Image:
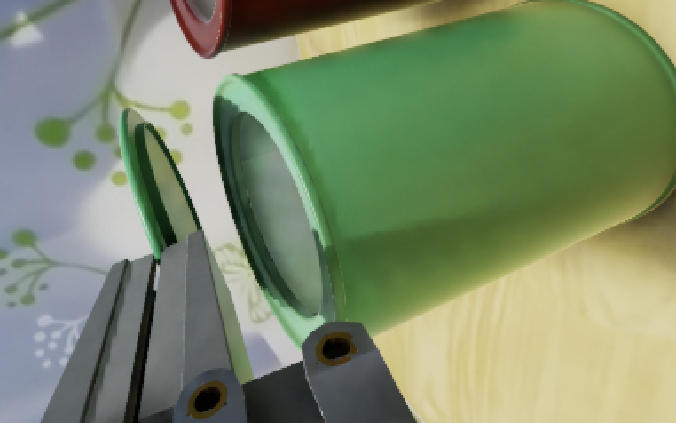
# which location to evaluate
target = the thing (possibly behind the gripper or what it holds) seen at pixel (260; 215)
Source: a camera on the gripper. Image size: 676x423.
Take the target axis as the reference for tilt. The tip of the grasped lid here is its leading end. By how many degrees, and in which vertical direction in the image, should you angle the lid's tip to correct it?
4° down
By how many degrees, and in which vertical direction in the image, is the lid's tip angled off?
4° up
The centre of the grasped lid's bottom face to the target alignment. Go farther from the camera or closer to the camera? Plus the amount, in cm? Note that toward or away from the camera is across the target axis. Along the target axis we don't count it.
Unclear from this view: somewhere between 1.7 cm closer and 0.5 cm closer. A closer look or another angle would help.
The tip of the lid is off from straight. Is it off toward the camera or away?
toward
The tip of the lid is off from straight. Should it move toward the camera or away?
away
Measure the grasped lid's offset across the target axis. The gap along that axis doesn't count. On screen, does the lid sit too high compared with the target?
Yes
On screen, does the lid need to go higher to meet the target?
No
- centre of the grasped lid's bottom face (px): (185,214)
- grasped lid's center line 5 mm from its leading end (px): (173,219)
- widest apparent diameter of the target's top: 306 px
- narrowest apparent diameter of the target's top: 80 px
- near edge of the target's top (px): (311,203)
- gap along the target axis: 2.4 cm
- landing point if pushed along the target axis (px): (246,194)
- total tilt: 14 degrees
